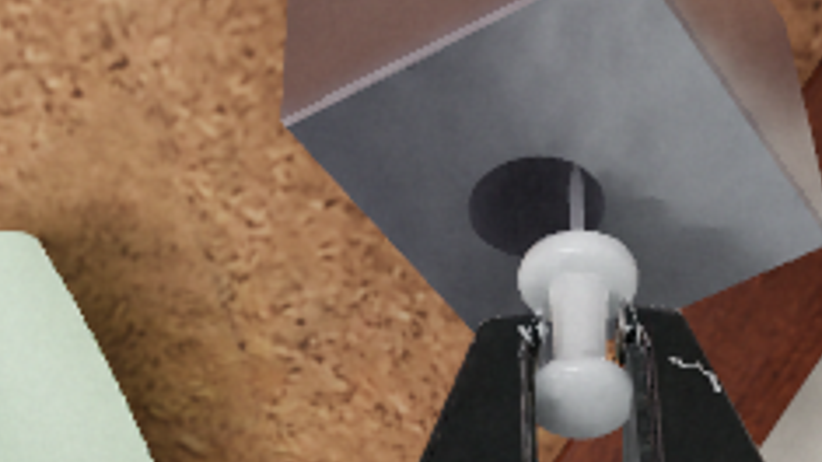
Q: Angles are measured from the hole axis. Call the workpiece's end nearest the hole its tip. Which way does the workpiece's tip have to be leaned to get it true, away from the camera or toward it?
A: Toward
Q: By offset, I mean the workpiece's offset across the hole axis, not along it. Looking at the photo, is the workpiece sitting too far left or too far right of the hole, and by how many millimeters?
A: Too far right, 3.1 mm
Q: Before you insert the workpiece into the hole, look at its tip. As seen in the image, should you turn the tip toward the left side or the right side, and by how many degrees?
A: The left side, 3 degrees
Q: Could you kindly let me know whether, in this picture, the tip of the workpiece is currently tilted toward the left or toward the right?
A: The tip is tilted toward the right.
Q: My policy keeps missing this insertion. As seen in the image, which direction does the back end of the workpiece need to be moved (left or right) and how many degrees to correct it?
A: Right, 3 degrees
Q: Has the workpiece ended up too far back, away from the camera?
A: No
